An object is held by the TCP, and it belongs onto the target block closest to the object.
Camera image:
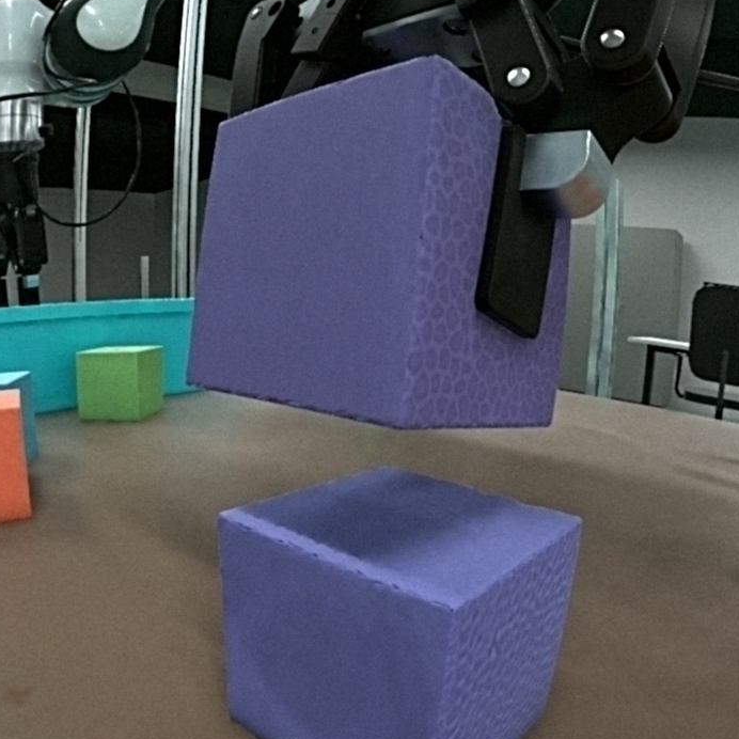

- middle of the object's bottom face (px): (372, 405)
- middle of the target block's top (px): (409, 514)
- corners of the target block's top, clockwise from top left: (214, 510), (386, 461), (586, 515), (451, 613)
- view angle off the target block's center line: 70°
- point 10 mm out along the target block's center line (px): (412, 472)
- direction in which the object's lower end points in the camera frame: [-0.11, 0.98, 0.19]
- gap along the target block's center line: 24 mm
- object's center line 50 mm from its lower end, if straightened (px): (380, 175)
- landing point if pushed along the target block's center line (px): (367, 508)
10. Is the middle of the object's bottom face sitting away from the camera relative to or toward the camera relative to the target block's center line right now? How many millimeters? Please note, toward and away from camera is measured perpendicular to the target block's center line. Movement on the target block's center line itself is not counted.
away, 3 mm
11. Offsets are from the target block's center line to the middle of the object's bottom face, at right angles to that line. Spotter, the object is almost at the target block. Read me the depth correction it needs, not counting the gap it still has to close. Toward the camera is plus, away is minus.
+3 mm
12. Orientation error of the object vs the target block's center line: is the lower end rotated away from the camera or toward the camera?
toward
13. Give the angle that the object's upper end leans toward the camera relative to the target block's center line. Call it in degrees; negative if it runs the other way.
-5
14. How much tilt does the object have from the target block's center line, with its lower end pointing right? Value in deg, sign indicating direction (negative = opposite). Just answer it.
-4
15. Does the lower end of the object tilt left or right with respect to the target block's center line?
left
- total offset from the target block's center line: 10 mm
